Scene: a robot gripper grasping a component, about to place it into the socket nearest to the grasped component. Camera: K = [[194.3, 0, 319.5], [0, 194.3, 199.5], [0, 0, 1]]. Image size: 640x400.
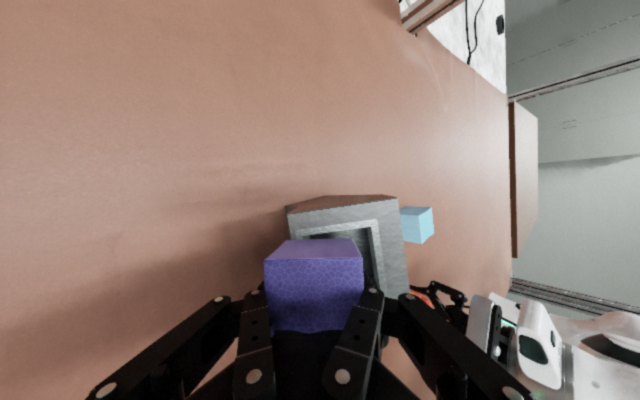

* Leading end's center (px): (319, 272)
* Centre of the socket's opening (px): (341, 265)
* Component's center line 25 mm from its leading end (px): (318, 284)
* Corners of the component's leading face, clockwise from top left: (285, 239), (351, 237), (355, 306), (287, 307)
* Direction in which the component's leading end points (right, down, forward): [0.05, 0.02, 1.00]
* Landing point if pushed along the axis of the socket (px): (320, 270)
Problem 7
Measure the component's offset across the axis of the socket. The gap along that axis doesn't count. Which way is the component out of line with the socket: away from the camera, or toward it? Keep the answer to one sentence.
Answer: It is out of line away from the camera.
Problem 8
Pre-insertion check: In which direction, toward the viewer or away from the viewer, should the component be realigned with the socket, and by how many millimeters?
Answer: Toward the viewer, 7.8 mm
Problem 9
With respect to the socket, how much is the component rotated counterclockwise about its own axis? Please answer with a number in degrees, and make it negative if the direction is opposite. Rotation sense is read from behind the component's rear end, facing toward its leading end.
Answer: -6.2
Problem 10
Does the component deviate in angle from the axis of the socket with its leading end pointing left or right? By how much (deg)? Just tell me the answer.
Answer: 2.3 degrees left
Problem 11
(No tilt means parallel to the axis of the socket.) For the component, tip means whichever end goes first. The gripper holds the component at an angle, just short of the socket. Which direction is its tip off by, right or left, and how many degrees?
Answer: Left, 2.3 degrees
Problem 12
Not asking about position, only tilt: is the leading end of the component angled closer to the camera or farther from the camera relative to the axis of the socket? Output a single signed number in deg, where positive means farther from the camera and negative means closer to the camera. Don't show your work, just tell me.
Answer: 5.3
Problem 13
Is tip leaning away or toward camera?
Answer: away
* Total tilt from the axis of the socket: 5.8 degrees
